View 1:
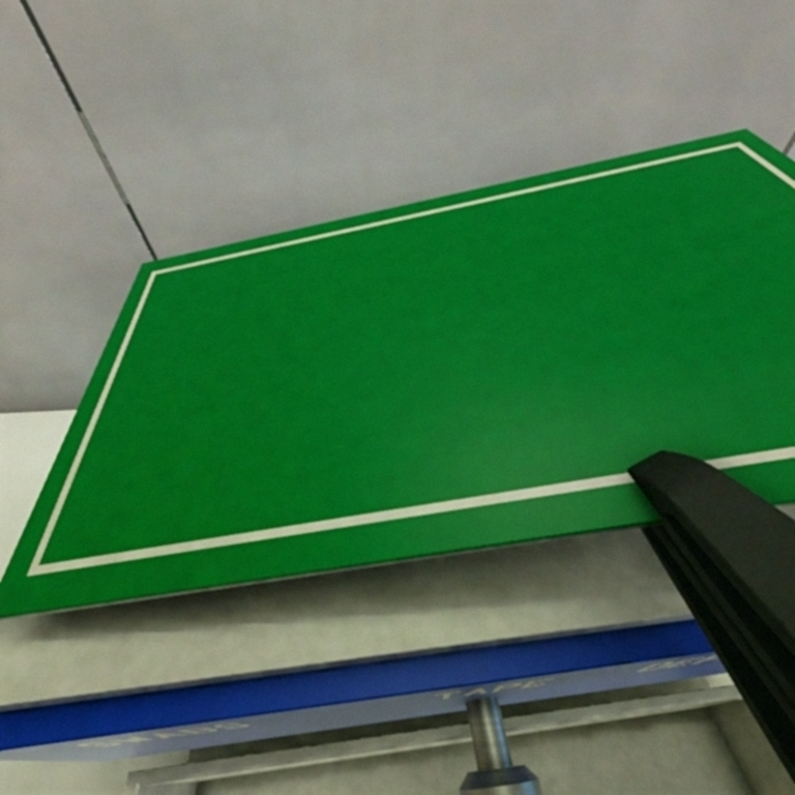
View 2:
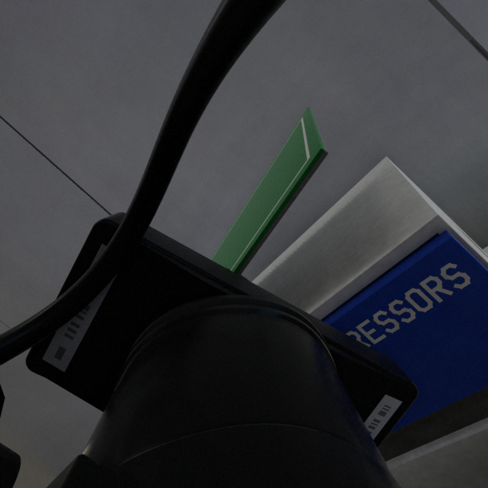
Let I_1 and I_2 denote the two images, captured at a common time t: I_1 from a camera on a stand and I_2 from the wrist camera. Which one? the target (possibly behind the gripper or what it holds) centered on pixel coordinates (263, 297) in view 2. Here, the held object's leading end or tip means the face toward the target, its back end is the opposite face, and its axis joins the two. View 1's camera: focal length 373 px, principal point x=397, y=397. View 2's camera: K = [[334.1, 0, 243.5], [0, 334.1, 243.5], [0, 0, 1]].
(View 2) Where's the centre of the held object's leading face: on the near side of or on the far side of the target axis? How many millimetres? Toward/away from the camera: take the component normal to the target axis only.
10.5 mm to the near side
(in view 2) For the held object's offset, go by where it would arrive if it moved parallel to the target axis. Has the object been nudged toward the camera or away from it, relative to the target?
Toward it
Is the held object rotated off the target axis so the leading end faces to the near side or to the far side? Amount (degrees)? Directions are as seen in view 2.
4.4° to the far side
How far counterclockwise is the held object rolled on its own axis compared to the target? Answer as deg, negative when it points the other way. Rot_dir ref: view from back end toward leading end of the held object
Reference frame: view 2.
-1.1
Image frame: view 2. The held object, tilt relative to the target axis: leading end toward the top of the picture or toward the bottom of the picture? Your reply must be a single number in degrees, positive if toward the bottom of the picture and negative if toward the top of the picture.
-13.1
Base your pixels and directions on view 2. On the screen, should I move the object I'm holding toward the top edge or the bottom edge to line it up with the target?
top
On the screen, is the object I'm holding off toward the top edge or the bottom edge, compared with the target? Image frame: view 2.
bottom
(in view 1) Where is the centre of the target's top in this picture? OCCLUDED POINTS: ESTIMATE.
x=435, y=395
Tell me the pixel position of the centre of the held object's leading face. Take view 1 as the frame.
x=456, y=324
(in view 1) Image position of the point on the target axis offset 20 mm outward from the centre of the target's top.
x=437, y=355
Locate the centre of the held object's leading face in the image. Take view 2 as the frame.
x=223, y=266
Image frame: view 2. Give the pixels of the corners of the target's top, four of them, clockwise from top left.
x=206, y=324, x=386, y=155, x=439, y=213, x=123, y=457
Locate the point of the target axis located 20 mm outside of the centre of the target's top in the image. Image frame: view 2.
x=244, y=279
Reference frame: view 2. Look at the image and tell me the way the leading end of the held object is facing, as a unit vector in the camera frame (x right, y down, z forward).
[0.86, 0.49, 0.15]
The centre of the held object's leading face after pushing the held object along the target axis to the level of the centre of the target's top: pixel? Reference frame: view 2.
x=262, y=302
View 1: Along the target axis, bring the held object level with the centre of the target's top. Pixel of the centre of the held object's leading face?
x=447, y=414
